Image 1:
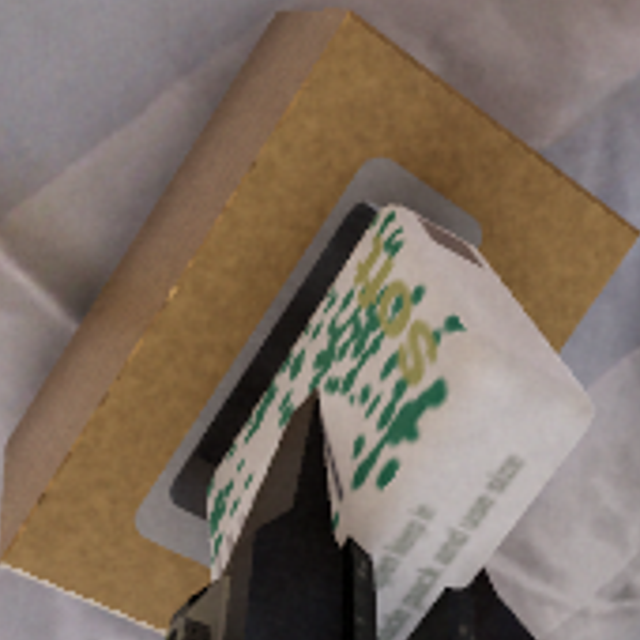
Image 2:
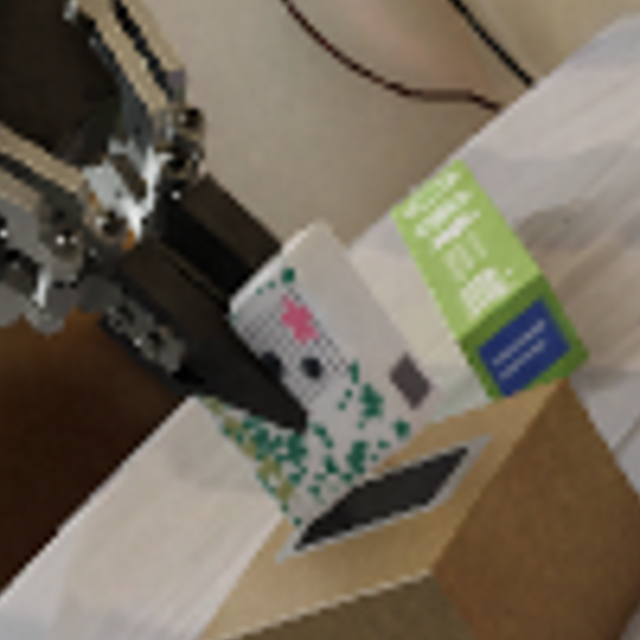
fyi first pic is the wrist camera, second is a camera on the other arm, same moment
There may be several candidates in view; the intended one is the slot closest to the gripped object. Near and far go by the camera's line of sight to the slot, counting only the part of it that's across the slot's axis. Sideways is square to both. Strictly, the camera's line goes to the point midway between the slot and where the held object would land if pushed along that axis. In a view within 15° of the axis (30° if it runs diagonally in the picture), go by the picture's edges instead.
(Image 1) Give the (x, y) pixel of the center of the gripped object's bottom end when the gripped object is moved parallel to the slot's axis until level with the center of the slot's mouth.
(322, 355)
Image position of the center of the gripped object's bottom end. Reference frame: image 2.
(371, 465)
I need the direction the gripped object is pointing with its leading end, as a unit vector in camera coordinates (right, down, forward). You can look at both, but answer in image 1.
[-0.15, -0.44, 0.89]
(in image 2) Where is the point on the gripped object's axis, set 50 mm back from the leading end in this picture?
(243, 293)
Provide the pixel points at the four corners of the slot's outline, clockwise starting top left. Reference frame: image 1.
(360, 194), (456, 259), (262, 548), (161, 499)
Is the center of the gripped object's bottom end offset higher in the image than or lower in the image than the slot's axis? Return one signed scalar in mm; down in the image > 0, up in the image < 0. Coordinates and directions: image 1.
-3.8
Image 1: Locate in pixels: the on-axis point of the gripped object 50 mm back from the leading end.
(402, 577)
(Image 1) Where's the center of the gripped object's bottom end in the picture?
(336, 371)
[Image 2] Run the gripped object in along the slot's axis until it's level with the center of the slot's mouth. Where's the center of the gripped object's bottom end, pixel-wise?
(390, 494)
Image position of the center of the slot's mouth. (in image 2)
(378, 498)
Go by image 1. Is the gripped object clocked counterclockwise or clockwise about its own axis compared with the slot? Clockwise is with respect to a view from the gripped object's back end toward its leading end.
counterclockwise
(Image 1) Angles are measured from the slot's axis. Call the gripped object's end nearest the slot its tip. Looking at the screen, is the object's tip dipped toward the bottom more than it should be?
No
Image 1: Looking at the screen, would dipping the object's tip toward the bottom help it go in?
Yes
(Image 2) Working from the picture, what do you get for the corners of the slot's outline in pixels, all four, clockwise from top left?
(331, 493), (472, 443), (430, 503), (290, 551)
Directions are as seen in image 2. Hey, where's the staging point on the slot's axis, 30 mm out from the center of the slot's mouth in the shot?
(311, 392)
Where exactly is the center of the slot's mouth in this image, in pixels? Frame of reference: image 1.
(309, 378)
